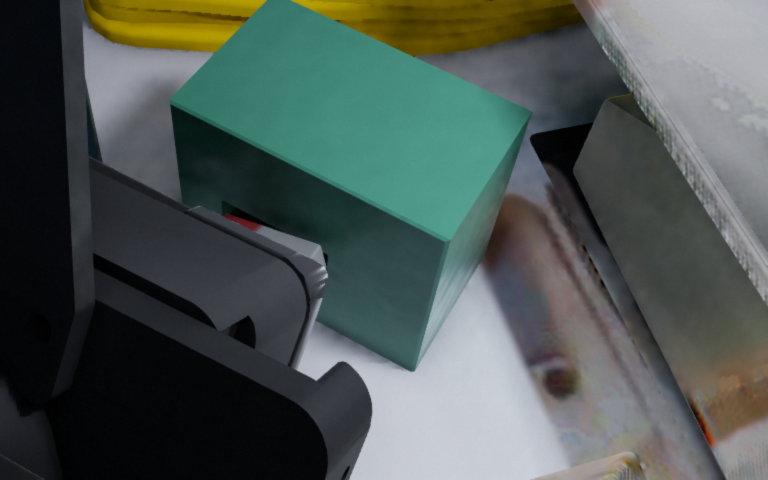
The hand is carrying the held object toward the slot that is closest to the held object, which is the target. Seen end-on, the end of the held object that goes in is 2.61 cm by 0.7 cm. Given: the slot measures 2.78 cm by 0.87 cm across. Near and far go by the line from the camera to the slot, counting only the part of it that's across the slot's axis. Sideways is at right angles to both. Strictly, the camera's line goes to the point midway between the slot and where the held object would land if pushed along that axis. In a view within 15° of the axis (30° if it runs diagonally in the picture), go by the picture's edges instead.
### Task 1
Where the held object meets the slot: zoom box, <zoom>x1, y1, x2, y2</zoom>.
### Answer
<zoom>180, 110, 400, 330</zoom>
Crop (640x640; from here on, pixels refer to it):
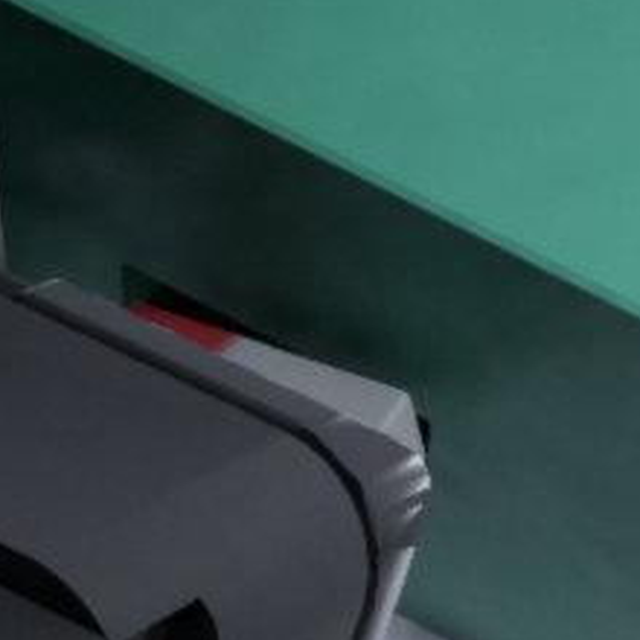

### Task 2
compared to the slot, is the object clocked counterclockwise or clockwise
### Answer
counterclockwise

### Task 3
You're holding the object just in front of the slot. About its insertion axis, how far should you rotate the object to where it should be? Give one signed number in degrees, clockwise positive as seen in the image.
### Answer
+16°
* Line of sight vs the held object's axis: 60°

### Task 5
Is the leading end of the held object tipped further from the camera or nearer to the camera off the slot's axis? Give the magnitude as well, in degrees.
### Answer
Further, 1°
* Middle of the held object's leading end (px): [279, 375]
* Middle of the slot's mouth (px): [273, 372]

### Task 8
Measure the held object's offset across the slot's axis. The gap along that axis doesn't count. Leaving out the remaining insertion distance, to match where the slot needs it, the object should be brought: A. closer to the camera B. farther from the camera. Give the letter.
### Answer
B

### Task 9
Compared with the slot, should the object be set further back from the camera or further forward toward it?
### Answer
Further back
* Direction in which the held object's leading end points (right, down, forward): [0.49, -0.68, 0.55]
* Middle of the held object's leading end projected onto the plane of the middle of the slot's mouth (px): [299, 349]
